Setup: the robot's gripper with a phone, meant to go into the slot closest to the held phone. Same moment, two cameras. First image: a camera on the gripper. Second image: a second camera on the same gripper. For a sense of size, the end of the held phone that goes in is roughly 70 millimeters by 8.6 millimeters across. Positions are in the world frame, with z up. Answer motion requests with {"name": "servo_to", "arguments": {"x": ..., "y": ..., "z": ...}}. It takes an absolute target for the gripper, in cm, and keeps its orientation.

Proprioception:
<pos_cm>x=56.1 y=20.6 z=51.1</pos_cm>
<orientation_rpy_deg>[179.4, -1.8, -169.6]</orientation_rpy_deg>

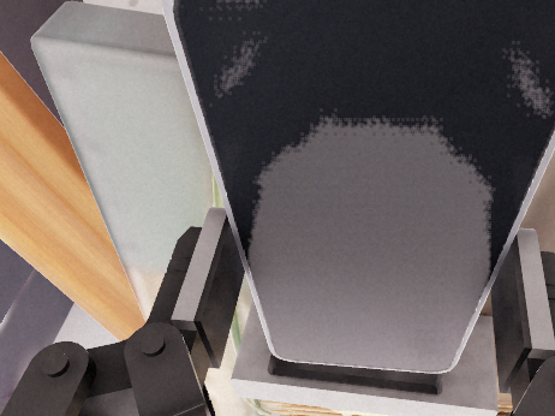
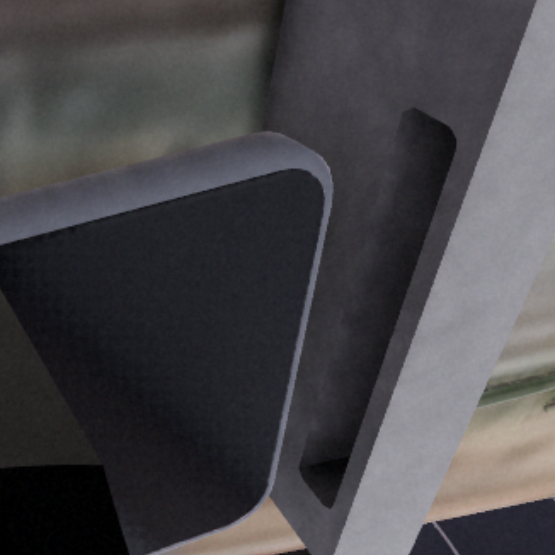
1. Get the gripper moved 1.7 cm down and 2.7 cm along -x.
{"name": "servo_to", "arguments": {"x": 53.4, "y": 20.6, "z": 49.4}}
